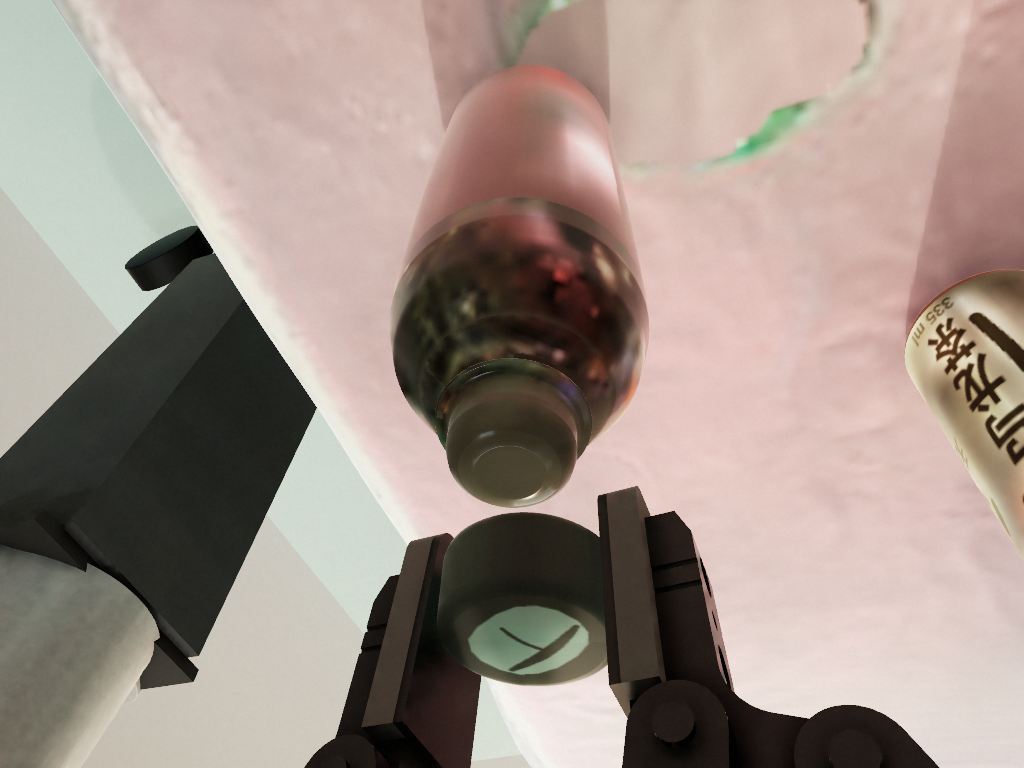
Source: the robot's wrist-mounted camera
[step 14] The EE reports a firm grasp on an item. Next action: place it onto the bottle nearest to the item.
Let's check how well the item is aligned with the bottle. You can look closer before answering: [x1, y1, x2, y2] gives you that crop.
[300, 300, 680, 680]
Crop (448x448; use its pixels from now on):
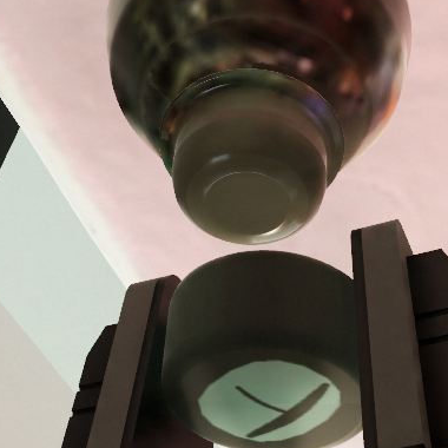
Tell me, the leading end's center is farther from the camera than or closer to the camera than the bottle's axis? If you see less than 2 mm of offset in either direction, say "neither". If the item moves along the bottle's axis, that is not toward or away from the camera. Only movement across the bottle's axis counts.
farther
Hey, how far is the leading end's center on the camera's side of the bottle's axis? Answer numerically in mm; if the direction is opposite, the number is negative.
-2.8
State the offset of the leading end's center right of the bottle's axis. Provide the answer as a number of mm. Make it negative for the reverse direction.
+5.3
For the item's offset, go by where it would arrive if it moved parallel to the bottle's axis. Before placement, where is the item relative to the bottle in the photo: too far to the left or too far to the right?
It's too far to the right.
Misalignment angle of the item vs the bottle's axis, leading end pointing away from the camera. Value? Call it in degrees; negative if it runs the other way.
-2
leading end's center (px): [272, 311]
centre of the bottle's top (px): [246, 204]
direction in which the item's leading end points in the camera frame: [0.06, -0.60, 0.80]
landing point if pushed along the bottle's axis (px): [277, 219]
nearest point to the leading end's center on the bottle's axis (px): [236, 295]
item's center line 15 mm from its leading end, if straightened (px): [266, 400]
